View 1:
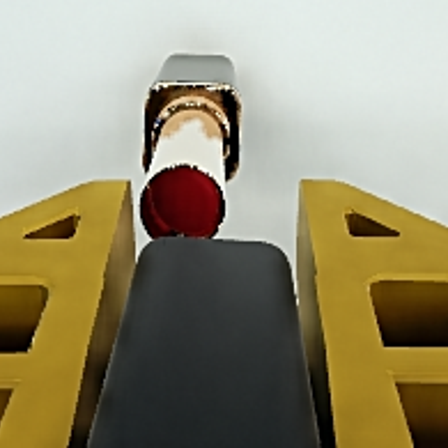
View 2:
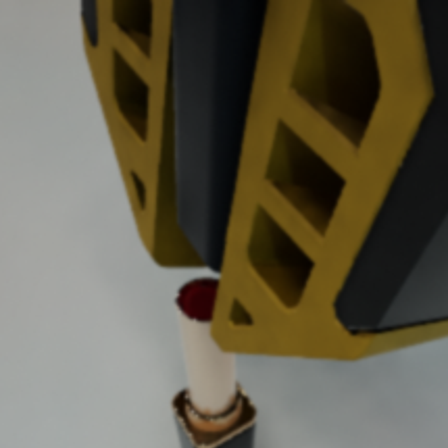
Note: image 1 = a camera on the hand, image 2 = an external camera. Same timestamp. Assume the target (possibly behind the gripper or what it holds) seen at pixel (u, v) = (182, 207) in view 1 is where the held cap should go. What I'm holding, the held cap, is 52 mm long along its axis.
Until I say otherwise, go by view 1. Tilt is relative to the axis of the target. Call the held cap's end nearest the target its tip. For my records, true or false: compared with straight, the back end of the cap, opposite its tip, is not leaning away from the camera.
False
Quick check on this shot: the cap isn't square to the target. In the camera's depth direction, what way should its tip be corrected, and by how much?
Away from the camera, 4°
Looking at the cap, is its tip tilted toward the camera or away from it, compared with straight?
toward
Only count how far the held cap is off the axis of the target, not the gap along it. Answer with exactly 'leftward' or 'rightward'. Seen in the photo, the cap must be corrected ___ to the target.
leftward
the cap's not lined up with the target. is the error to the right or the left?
to the right
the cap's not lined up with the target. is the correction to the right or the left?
to the left
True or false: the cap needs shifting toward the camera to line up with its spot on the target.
True
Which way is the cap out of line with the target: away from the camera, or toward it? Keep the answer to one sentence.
It is out of line away from the camera.
